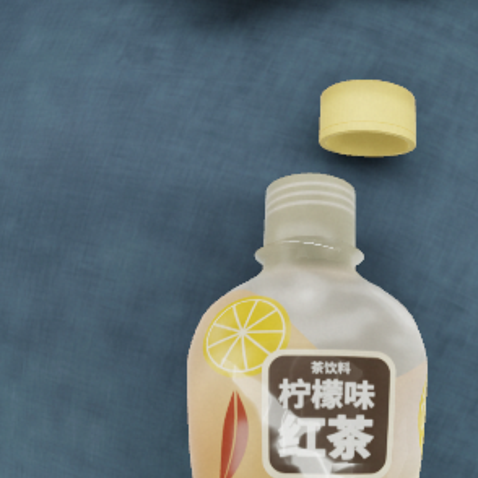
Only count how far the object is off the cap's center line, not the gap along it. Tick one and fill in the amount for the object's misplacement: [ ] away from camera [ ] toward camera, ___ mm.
Toward camera, 14 mm

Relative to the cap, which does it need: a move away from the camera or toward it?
away

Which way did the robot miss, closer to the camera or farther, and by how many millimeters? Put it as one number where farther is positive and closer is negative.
-14 mm

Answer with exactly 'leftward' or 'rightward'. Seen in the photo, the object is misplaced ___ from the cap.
leftward

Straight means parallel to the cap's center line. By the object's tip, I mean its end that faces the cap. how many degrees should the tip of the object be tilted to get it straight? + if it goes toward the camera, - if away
+16.0°
